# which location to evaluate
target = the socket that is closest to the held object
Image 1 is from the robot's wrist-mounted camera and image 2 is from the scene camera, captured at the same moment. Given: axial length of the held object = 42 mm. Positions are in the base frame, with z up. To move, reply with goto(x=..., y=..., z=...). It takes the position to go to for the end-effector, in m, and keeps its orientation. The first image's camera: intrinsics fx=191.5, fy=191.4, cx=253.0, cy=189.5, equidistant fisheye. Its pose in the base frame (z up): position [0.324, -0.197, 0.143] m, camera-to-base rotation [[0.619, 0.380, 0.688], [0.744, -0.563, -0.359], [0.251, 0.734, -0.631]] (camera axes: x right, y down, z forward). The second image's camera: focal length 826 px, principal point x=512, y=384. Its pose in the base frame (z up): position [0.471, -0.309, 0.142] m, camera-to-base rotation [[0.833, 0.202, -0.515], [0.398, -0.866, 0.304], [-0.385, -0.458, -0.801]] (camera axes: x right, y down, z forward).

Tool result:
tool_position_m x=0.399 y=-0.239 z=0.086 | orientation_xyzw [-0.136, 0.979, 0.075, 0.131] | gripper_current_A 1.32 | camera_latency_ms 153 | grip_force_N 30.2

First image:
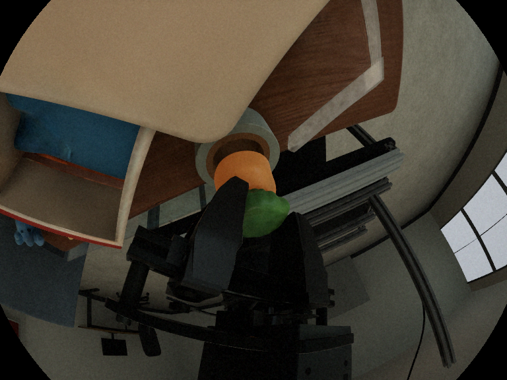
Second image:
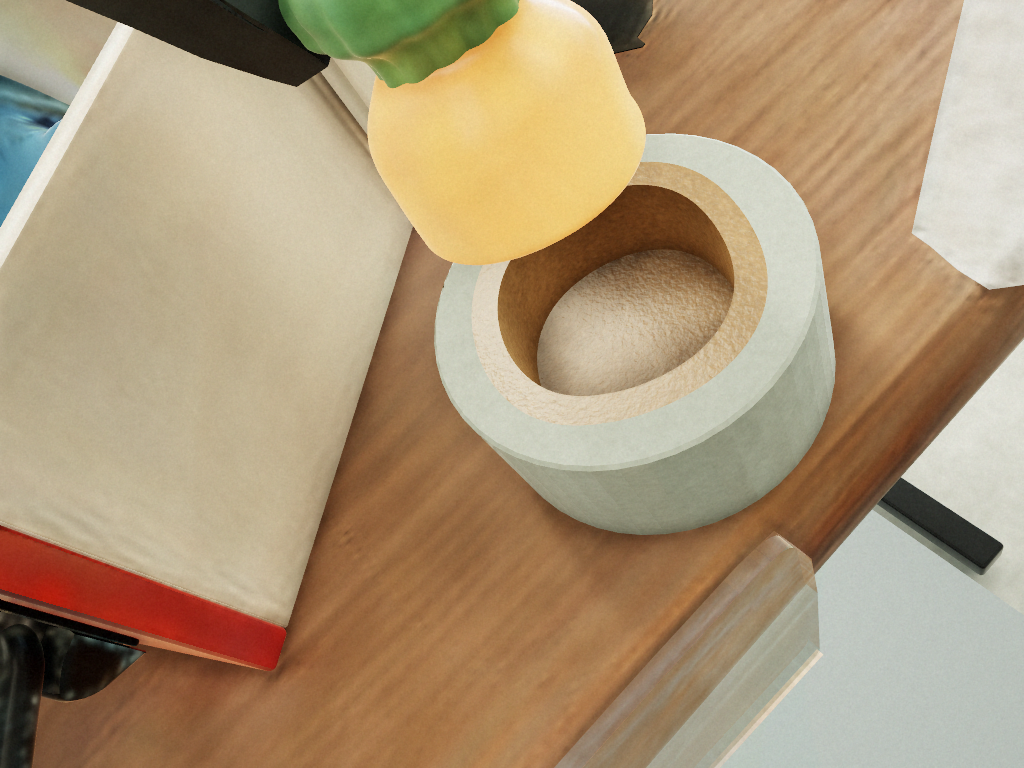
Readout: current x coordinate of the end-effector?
0.399 m
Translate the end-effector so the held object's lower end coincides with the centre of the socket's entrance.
goto(x=0.406, y=-0.243, z=0.062)
